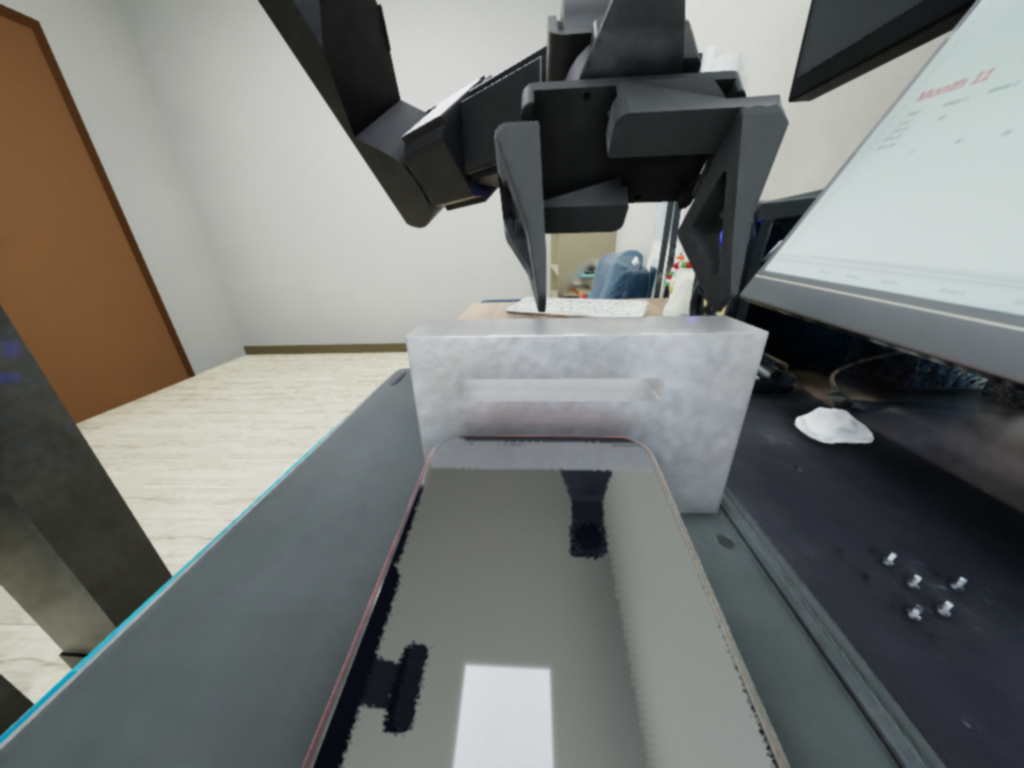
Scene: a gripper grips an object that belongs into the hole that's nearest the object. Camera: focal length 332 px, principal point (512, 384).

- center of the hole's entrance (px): (557, 390)
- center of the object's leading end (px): (538, 440)
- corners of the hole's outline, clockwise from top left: (452, 379), (666, 378), (662, 401), (454, 401)
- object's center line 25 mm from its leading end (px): (541, 493)
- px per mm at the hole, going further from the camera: 2.4
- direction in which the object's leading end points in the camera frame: [0.04, -0.51, 0.86]
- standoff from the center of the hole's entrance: 8.9 mm
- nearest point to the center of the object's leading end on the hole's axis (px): (559, 400)
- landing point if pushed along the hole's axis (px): (538, 428)
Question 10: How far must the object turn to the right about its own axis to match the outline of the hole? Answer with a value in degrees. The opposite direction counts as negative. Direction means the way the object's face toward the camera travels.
0
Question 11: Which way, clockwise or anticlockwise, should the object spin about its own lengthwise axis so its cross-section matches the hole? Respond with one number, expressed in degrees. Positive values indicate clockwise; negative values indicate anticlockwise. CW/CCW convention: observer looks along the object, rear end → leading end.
0
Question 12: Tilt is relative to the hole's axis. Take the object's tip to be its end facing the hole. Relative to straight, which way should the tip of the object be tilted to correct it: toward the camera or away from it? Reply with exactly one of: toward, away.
away
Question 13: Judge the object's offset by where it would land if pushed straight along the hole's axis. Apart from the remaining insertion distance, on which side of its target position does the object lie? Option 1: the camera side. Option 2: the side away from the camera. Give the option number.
2
